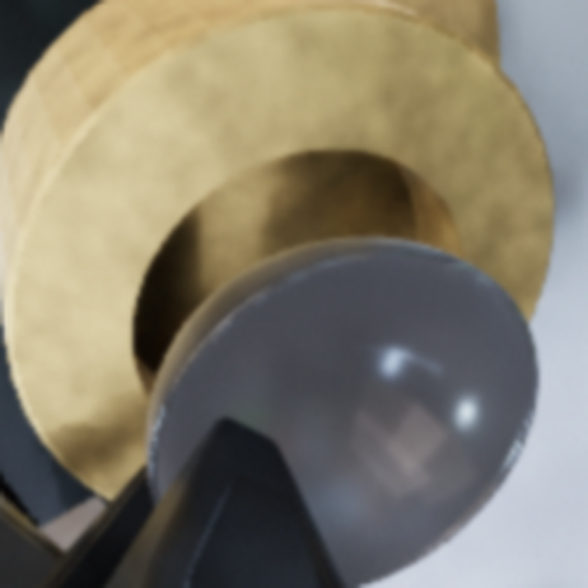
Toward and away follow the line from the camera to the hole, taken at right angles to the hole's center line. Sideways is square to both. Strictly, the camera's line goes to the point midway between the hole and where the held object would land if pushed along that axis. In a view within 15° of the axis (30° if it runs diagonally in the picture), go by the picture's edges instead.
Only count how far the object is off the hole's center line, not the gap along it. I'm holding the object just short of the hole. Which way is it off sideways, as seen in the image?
Left.
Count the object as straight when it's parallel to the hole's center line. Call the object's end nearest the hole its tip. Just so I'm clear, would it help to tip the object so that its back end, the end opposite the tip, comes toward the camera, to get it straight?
No
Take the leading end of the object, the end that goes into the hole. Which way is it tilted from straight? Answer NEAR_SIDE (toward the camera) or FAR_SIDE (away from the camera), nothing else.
FAR_SIDE
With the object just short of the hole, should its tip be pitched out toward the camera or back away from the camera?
Out toward the camera
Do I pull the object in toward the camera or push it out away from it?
Pull it in toward the camera, 1.8 mm.
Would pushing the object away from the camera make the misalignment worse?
Yes
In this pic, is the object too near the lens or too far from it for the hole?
Too far
